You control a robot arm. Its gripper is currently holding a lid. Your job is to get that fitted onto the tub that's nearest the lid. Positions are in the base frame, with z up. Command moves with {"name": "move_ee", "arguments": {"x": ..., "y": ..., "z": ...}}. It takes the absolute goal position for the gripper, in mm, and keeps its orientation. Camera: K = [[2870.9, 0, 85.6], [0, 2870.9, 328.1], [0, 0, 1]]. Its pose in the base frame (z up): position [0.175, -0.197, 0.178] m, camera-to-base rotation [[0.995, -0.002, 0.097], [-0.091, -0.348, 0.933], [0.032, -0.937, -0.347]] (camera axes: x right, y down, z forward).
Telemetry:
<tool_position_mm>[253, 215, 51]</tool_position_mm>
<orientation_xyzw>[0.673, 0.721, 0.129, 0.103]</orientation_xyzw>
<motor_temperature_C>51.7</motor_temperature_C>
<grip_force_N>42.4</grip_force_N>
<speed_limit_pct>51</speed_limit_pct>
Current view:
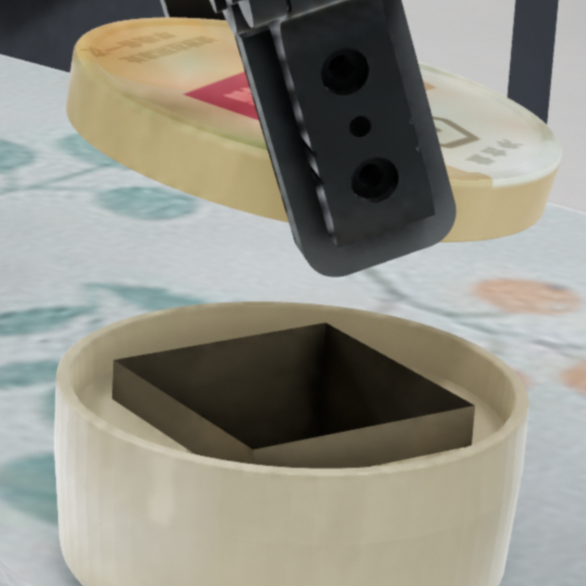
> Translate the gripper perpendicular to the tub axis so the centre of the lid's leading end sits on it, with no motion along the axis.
{"name": "move_ee", "arguments": {"x": 247, "y": 184, "z": 51}}

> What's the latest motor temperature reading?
51.7 C
